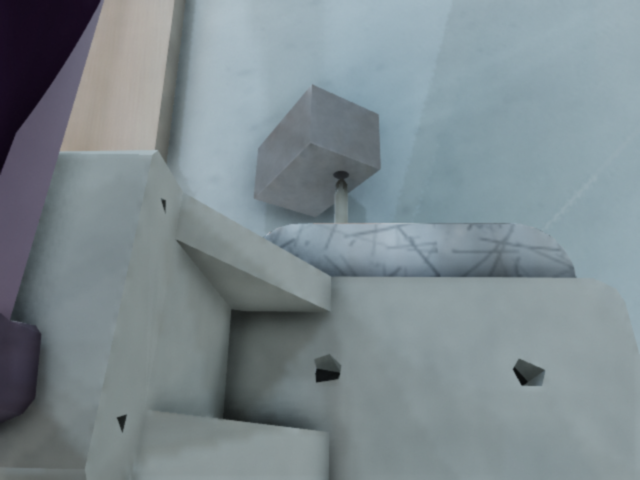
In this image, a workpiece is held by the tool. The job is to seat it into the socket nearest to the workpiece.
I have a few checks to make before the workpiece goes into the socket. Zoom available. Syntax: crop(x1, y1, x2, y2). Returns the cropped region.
crop(290, 150, 390, 250)
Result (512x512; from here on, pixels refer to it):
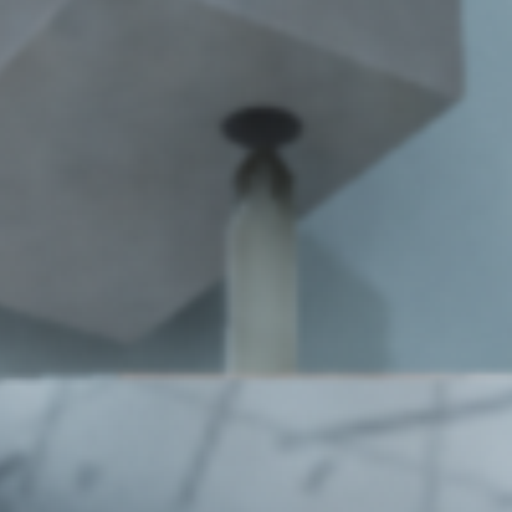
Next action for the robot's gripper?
It's lined up and straight, so guide it straight in.
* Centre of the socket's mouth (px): (261, 128)
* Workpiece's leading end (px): (263, 149)
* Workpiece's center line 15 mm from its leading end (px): (262, 316)
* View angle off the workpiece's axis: 57 degrees
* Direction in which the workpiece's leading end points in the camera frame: [0.03, -0.90, 0.44]
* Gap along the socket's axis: 2.1 mm
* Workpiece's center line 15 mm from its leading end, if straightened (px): (263, 318)
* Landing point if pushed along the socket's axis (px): (263, 126)
